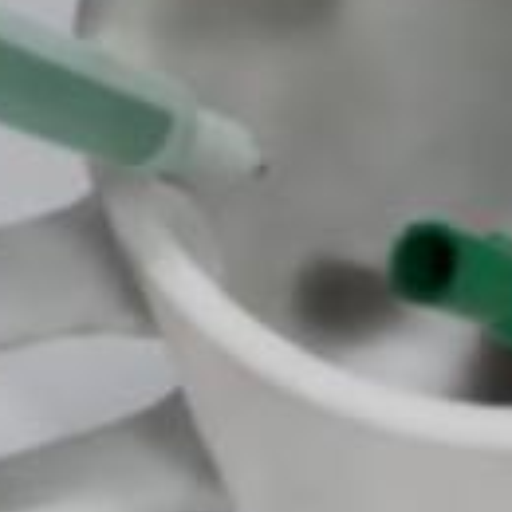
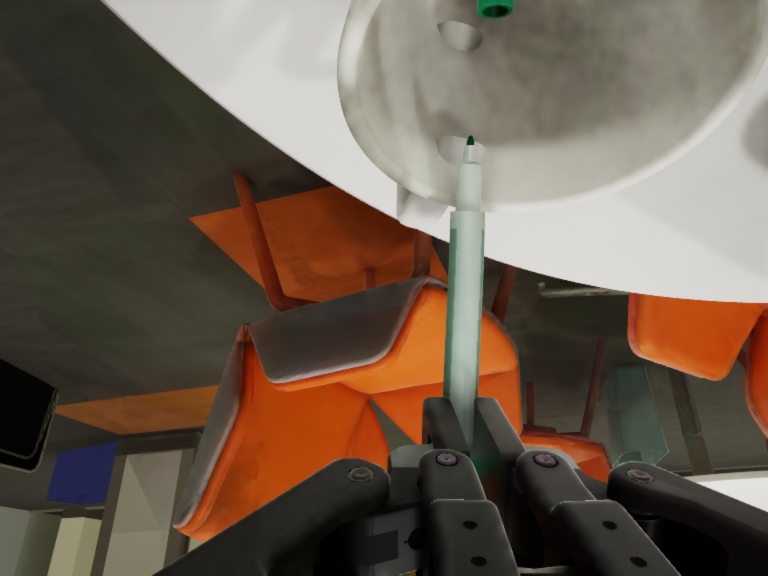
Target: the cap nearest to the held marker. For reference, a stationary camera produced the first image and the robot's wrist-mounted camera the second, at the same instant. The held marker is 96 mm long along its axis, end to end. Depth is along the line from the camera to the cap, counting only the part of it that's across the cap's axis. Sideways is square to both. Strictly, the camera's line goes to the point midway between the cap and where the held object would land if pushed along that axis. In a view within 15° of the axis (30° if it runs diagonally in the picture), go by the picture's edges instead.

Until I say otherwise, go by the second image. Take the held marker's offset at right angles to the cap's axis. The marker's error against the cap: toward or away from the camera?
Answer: Toward
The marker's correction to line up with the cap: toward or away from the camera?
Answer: Away
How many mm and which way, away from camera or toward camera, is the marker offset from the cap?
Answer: 1.7 mm toward the camera.
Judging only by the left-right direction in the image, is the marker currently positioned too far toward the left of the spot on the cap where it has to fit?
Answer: Yes
